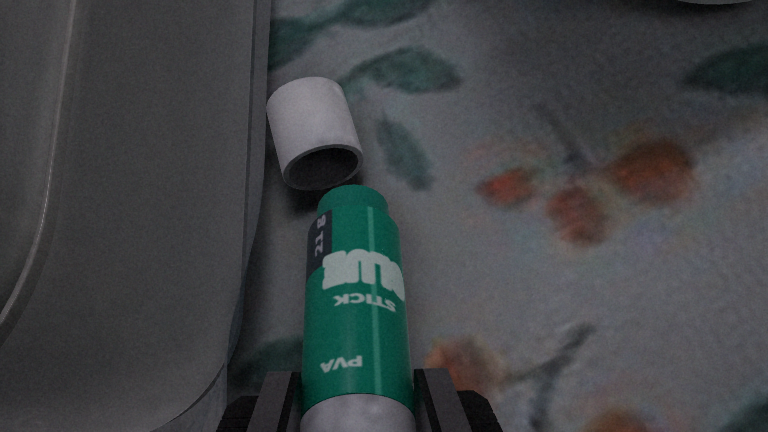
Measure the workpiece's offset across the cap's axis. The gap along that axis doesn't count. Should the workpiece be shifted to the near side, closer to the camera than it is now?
No

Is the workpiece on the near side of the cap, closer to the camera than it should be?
Yes

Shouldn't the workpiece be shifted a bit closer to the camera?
No

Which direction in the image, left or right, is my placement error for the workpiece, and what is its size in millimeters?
Right, 4.6 mm

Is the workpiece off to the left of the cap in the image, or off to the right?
It's off to the right.

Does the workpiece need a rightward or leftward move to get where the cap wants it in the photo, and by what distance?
Leftward, 4.6 mm

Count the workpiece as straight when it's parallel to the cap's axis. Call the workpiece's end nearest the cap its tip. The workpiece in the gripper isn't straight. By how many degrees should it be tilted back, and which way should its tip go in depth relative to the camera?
21°, tip toward the camera

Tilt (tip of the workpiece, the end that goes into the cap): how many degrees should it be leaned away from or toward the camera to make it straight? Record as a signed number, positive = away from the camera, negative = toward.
-21°

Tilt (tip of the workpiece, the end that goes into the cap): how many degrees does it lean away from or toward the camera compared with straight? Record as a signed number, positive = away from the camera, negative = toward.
21°

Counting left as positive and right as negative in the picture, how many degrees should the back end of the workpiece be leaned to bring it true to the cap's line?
-11°

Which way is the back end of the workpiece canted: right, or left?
It's canted left.

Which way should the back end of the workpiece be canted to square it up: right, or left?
It should be canted right.
